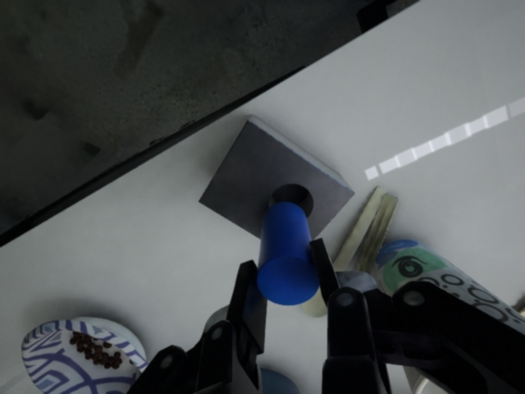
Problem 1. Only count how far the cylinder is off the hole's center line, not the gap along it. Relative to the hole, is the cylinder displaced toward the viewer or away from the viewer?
Away from the viewer
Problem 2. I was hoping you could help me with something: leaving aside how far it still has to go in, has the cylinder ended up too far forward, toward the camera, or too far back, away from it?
back
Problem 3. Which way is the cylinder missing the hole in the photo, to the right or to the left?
It's missing it to the left.
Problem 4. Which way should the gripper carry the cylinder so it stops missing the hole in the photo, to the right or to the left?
It should carry it to the right.
